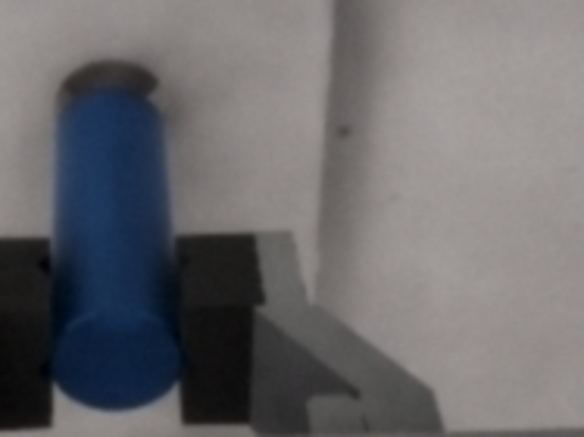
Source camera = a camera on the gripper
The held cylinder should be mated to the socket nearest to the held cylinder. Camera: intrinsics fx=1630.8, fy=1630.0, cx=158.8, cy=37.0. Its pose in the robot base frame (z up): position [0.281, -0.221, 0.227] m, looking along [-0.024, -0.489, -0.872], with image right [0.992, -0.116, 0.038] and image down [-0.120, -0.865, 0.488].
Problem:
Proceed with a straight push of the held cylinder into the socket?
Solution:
Yes. It's lined up and straight, so slide it straight in.

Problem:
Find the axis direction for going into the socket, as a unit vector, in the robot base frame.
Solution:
[0.00, 0.00, -1.00]

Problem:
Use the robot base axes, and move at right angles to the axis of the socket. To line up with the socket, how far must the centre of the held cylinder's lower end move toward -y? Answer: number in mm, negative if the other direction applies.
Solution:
0.2

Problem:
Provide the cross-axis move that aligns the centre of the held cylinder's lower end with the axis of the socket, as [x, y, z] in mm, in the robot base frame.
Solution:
[0.2, -0.2, 0.0]
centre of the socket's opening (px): (111, 110)
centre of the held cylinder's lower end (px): (110, 132)
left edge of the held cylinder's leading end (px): (54, 133)
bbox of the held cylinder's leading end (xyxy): [54, 85, 165, 177]
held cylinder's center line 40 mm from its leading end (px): (116, 312)
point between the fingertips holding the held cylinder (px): (113, 272)
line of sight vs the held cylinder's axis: 34°
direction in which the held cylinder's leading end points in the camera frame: [-0.05, -0.50, 0.86]
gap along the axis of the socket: 6.3 mm
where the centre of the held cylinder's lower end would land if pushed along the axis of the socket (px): (109, 109)
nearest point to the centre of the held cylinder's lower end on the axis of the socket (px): (111, 132)
